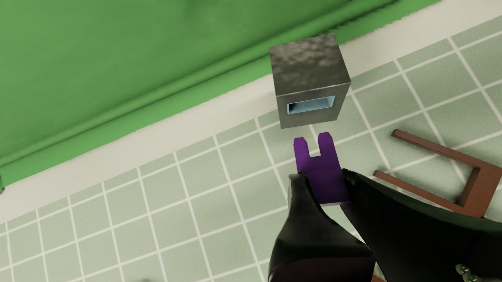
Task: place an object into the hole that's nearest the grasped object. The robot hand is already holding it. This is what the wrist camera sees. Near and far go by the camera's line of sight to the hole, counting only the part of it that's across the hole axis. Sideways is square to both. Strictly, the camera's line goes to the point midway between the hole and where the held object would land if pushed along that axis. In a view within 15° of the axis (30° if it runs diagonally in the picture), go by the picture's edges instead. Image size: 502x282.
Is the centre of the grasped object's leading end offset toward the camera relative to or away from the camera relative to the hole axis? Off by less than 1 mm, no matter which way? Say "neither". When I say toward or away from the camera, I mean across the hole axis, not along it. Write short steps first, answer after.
Leading end at [310, 135], hole at [310, 105]
Gap along the axis ≈ 13.1 mm
Pushed straight in, it lands at [307, 119]
Its miss has a component of 13.1 px away from the camera
Scale that way ≈ 0.72 px/mm
Offset = 13.1 / 0.72 = 18.2 mm
So: Away
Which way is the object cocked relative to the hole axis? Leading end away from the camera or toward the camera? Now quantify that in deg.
Away, 4°
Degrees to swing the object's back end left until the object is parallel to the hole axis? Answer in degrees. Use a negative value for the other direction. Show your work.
Leading end at [310, 135]
30 mm back along its center line: [319, 177]
If it were straight, that would be at [320, 177]
The difference has a component of 0.1 px left
At about 1.65 px/mm, that's 0.1 / 1.65 = 0.1 mm
Its back end leans asin(0.1 / 30) = 0° that way
So: 0
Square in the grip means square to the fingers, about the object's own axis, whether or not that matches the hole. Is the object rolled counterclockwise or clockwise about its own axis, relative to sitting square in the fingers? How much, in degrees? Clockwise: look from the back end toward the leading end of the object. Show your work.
Across its leading end, its midline runs from [293, 139] to [328, 132]
Square in the fingers, that would run from [294, 136] to [327, 135]
So it's rolled about 21° counterclockwise
So: Counterclockwise, 21°
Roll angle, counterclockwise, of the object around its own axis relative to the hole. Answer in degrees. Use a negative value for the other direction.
8
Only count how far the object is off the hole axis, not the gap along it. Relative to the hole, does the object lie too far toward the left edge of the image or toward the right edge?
It lies too far toward the left edge.
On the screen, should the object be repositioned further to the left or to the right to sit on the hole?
It should be repositioned further to the right.
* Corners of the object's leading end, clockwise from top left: [293, 137], [328, 130], [328, 133], [294, 140]
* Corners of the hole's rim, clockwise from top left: [288, 104], [333, 96], [330, 106], [289, 113]
